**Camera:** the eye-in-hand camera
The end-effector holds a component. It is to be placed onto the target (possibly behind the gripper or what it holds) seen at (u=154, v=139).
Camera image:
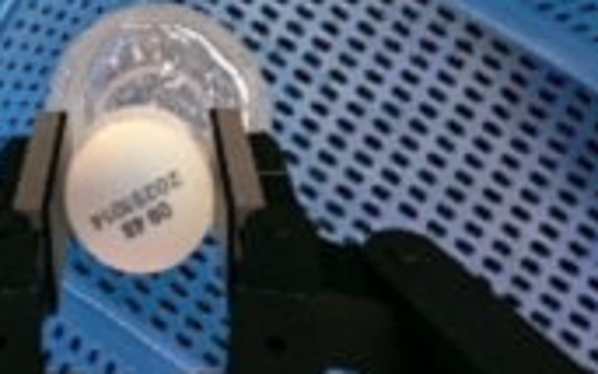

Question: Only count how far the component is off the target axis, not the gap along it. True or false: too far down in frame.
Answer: True
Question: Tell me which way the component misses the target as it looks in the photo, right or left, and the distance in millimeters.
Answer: Left, 2.9 millimeters
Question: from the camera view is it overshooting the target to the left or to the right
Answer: to the left
